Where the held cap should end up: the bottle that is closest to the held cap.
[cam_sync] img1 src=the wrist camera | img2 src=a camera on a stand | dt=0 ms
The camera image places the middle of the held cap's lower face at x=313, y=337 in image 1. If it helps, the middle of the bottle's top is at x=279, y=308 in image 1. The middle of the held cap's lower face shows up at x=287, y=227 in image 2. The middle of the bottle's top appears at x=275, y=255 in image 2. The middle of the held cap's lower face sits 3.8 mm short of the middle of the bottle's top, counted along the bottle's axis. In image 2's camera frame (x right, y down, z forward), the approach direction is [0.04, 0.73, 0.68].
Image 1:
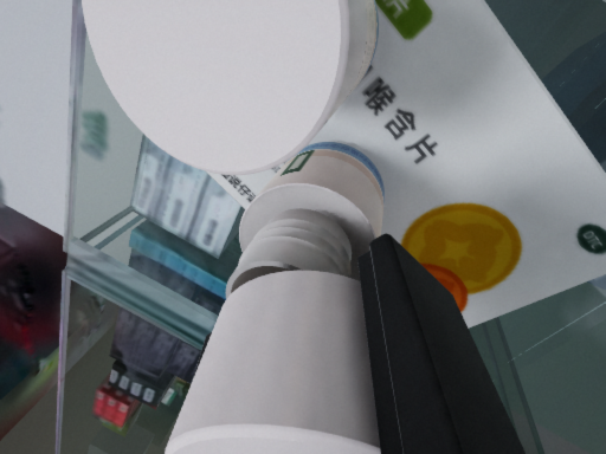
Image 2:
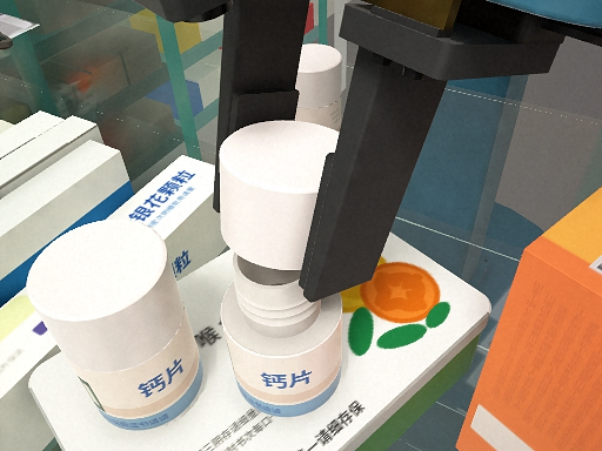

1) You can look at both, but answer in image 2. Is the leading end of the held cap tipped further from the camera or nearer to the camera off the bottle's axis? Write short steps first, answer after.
If it were straight, the held cap would be seen about 47° from end-on
It's seen about 53° from end-on
Its back end leans 53 - 47 = 6° further from the camera, so its leading end points nearer to the camera
Final answer: Nearer
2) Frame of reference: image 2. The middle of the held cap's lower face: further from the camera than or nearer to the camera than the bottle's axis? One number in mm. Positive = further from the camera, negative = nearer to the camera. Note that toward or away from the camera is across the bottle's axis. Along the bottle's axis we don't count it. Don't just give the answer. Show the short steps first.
Image 2: leading end at x=287, y=227, bottle at x=275, y=255
Image 1: leading end at x=313, y=337, bottle at x=279, y=308
Let g be the gap along the axis, d the offset away from image 2's camera, and s the offset to the right in image 2
s ≈ 4.2 mm
In image 2 it looks 8.3 mm out along the axis: 0.69 g + 0.72 d - 0.01 s = 8.3
In image 1 it looks 2.7 mm out along the axis: 0.74 g - 0.33 d + 0.58 s = 2.7
Solving: g = 3.9 mm, d = 7.9 mm
Final answer: 7.9
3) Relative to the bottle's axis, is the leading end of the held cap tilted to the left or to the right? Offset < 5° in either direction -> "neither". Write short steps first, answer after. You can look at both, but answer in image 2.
Leading end at x=287, y=227
20 mm back along its center line: x=291, y=171
If it were straight, that would be at x=282, y=175
The difference has a component of 9.0 px to the right
At about 3.54 px/mm, that's 9.0 / 3.54 = 2.5 mm
Its back end leans asin(2.5 / 20) = 7° that way, so its leading end points to the left
Final answer: Left
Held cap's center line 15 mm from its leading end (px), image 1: x=305, y=411
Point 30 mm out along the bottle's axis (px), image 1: x=217, y=452
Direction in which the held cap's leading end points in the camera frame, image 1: [0.12, -0.60, 0.79]
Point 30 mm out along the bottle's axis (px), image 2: x=267, y=176
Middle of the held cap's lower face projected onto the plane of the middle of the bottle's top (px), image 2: x=287, y=236
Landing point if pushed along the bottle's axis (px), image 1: x=317, y=324
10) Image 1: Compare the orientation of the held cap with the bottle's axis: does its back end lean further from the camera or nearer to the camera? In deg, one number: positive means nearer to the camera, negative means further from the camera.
-4
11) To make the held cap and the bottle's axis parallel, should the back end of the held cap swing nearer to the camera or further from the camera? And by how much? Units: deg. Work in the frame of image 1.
4° nearer
